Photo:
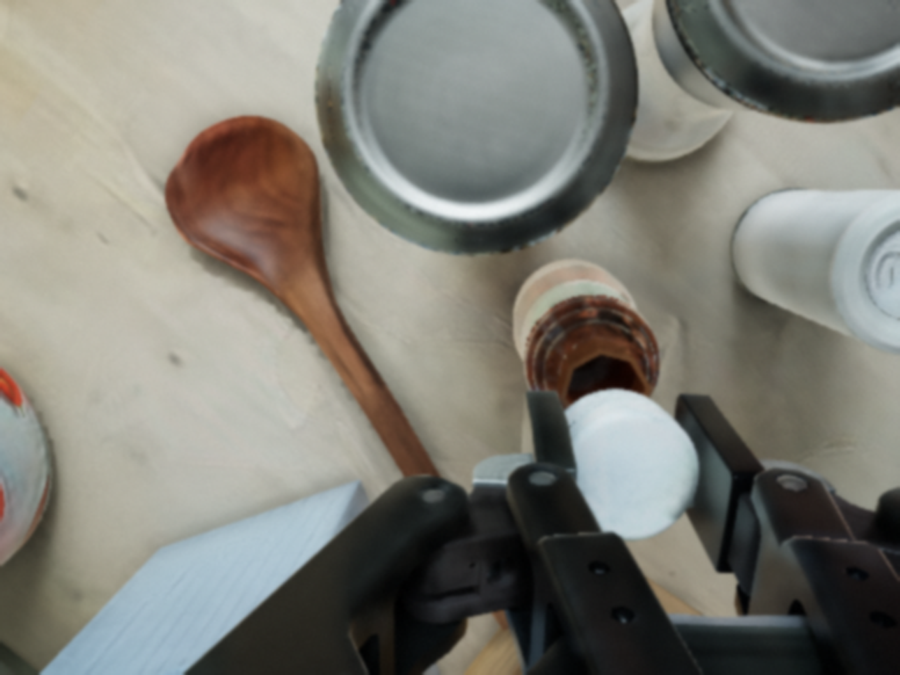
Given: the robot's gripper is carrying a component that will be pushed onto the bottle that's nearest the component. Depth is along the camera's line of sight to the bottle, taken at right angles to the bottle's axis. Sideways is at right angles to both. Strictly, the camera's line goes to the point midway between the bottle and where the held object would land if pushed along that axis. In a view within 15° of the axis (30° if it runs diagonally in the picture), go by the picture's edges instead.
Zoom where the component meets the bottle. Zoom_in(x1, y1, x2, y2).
zoom_in(400, 300, 710, 610)
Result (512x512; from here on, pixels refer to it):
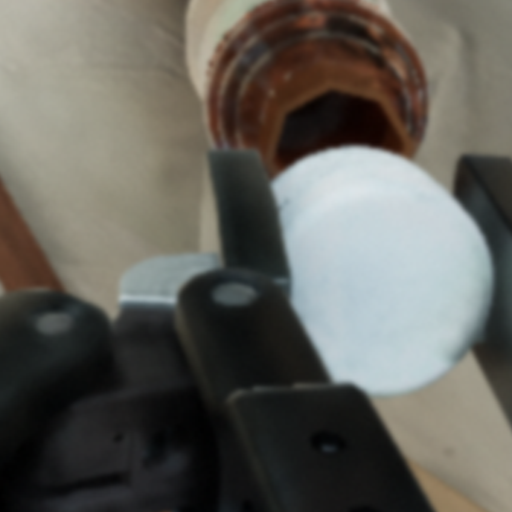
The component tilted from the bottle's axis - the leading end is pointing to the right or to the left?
left
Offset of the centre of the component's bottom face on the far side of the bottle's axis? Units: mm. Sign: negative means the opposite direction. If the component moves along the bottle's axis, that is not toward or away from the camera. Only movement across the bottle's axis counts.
+3
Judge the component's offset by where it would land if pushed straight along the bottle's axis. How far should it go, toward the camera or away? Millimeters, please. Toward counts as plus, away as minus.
+3 mm
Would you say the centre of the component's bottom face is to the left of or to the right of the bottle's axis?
left
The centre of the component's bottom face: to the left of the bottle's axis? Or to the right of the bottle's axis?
left
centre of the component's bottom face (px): (350, 251)
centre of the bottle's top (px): (338, 152)
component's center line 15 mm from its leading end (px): (374, 284)
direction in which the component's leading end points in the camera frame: [0.01, -0.12, 0.99]
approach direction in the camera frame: [0.08, -0.19, 0.98]
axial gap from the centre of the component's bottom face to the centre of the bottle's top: 36 mm
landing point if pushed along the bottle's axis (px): (322, 178)
